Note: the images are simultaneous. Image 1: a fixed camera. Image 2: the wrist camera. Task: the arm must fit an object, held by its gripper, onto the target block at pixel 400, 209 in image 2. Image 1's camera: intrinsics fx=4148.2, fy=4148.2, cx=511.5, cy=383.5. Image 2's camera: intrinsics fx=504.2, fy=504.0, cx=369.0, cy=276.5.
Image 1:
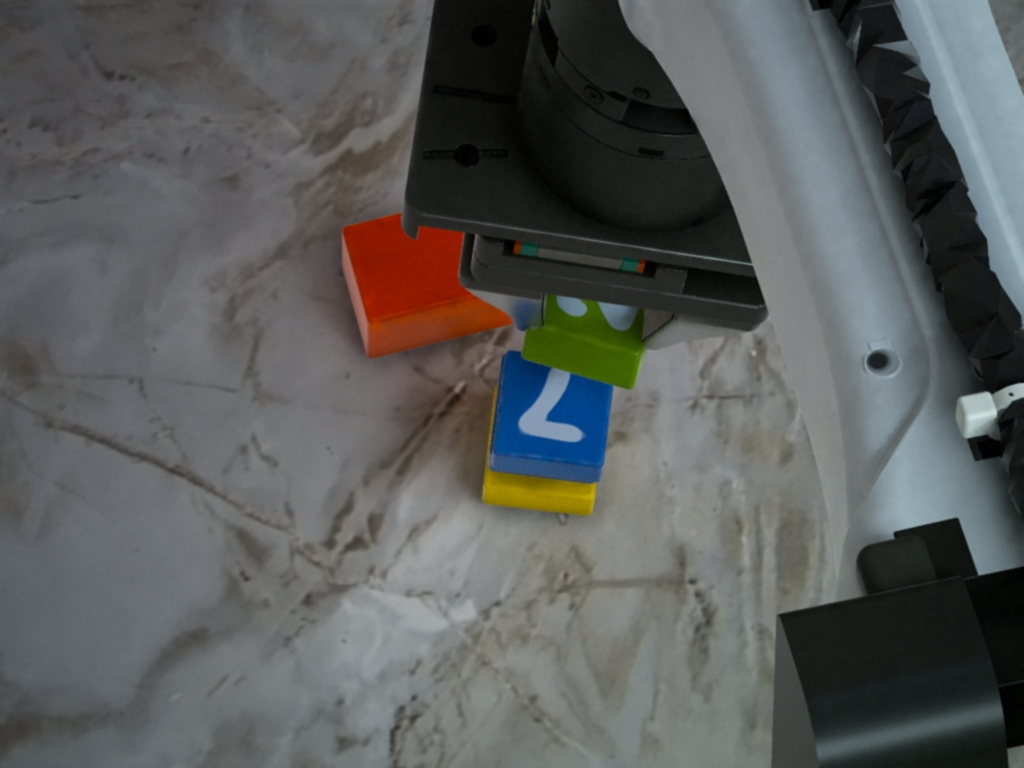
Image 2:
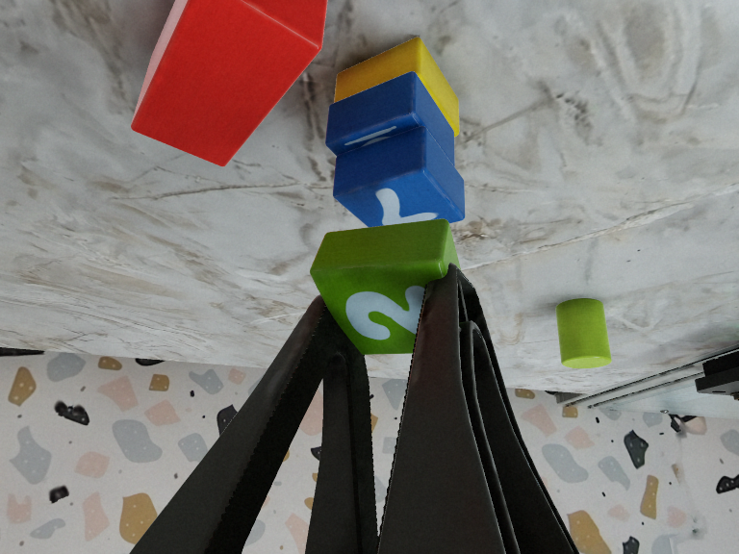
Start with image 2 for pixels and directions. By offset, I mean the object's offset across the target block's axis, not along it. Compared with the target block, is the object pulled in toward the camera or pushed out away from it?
Pulled in
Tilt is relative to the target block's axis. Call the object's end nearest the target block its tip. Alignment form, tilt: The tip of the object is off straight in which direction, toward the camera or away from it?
The tip is off straight by 21.6° away from the camera.
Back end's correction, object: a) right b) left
a
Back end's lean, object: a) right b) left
b
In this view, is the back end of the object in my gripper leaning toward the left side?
Yes
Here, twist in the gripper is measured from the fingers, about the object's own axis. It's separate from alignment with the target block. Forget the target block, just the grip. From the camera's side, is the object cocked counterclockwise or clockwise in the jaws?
clockwise
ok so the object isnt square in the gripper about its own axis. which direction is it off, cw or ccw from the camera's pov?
cw
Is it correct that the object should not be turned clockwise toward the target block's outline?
Yes
